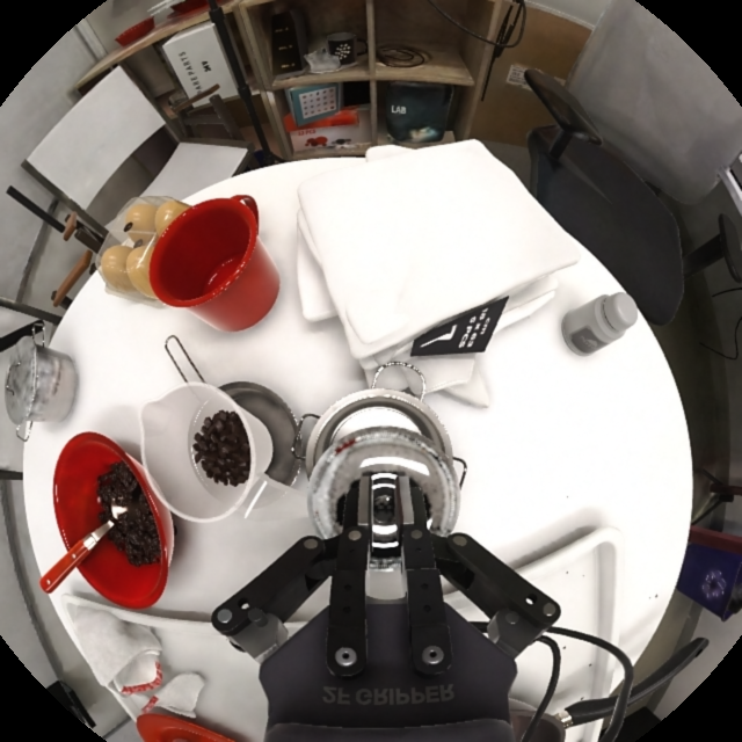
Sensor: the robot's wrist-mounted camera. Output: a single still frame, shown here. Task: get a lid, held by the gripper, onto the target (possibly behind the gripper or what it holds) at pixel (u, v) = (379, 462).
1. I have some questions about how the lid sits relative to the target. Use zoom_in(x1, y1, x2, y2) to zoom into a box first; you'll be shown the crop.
zoom_in(180, 220, 570, 610)
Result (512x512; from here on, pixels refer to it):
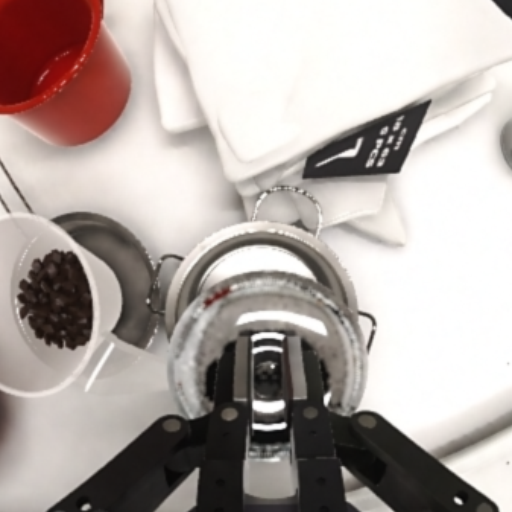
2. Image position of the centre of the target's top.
[261, 318]
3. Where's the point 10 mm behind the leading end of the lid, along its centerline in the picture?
[268, 376]
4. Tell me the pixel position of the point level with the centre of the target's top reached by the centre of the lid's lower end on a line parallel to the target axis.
[267, 363]
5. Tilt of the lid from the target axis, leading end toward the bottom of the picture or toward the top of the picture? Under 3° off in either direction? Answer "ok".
ok
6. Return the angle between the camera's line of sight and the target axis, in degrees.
7
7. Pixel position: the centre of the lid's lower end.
[267, 370]
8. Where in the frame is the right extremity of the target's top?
[359, 315]
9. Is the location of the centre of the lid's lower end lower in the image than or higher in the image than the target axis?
lower
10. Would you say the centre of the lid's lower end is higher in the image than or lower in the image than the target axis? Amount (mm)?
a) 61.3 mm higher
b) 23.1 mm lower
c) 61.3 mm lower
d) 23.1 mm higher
b
